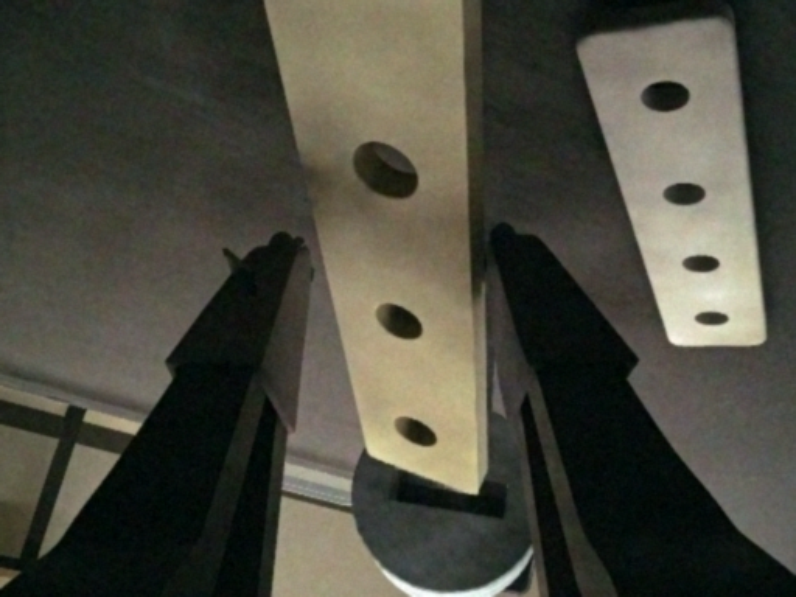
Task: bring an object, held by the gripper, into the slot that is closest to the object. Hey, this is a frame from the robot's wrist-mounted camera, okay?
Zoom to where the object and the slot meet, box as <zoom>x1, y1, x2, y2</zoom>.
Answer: <zoom>180, 157, 620, 597</zoom>
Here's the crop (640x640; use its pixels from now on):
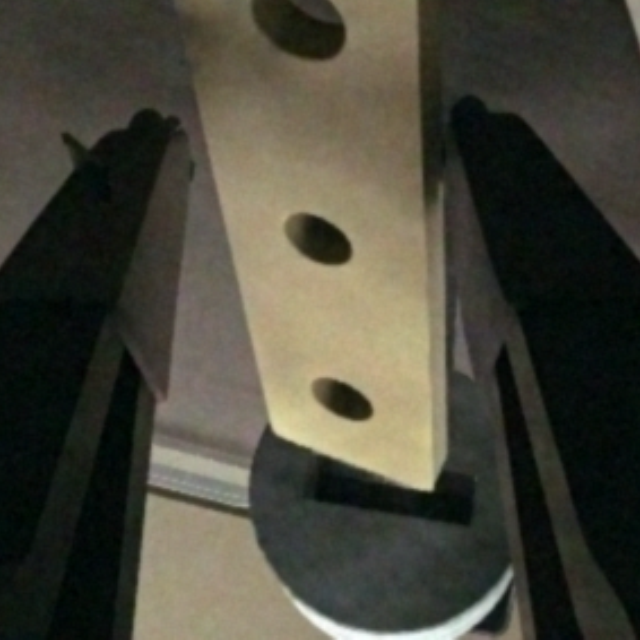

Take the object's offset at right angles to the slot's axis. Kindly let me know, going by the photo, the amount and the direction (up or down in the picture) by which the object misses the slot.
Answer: Down, 1 mm

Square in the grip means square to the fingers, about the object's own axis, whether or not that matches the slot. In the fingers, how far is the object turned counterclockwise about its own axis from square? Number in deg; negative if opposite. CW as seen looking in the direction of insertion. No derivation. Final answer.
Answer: -25

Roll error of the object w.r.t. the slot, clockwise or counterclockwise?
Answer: Clockwise

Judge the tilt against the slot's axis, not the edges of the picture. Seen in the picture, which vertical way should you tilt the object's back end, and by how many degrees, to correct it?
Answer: Down, 15°

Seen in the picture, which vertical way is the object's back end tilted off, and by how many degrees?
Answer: Up, 15°

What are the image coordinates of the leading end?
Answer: (360, 448)

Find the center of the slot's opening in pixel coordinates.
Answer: (388, 487)

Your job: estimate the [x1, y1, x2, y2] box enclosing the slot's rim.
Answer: [301, 449, 476, 526]

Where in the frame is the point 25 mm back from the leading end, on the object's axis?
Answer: (350, 360)

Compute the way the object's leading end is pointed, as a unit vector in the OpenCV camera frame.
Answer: [0.08, 0.65, 0.76]

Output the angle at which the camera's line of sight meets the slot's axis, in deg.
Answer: 13

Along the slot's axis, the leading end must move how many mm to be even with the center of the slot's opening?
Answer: Unclear when looking along the axis: about 16 to 41 mm. A look from the side would settle it.

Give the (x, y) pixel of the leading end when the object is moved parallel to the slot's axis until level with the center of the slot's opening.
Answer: (368, 491)

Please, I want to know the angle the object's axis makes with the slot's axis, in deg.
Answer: 15
